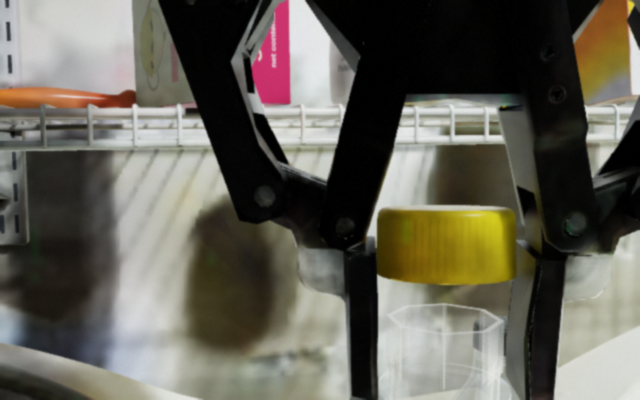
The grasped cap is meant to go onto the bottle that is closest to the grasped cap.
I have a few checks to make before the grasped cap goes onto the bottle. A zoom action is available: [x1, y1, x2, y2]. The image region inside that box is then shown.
[340, 150, 570, 380]
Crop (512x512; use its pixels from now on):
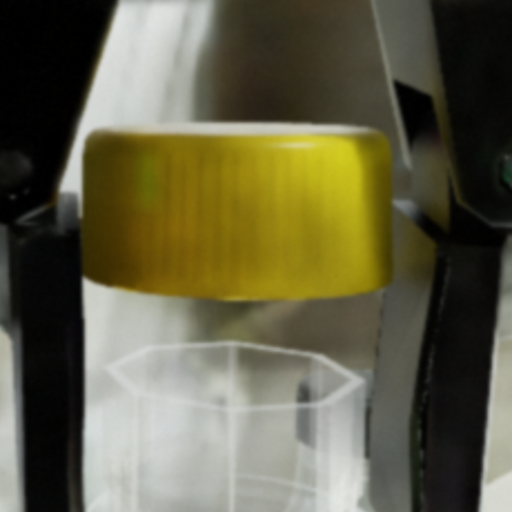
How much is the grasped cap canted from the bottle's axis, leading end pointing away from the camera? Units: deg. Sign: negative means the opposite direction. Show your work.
If it were straight, the grasped cap would be seen about 79° from end-on
It's seen about 82° from end-on
Its tail end leans 82 - 79 = 3° away from the camera, so its leading end points toward the camera
Answer: -3
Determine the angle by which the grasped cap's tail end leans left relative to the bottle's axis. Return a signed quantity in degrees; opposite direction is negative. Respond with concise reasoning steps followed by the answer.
Leading end at [233, 276]
10 mm back along its center line: [233, 188]
If it were straight, that would be at [234, 189]
The difference has a component of 1.2 px left
At about 8.97 px/mm, that's 1.2 / 8.97 = 0.1 mm
Its tail end leans asin(0.1 / 10) = 1° that way, so its leading end points right
Answer: 1
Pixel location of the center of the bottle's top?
[232, 372]
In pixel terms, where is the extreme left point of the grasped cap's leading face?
[81, 272]
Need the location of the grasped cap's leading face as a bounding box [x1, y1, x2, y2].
[80, 256, 391, 300]
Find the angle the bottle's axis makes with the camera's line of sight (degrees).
75°
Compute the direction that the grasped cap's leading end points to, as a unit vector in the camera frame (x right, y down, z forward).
[0.00, 1.00, 0.03]
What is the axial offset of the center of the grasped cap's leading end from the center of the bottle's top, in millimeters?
11.1 mm
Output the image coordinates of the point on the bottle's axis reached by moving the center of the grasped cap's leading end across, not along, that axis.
[233, 277]
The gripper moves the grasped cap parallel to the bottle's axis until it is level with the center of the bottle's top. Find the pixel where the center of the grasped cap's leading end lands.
[232, 371]
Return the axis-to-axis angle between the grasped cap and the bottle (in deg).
3°
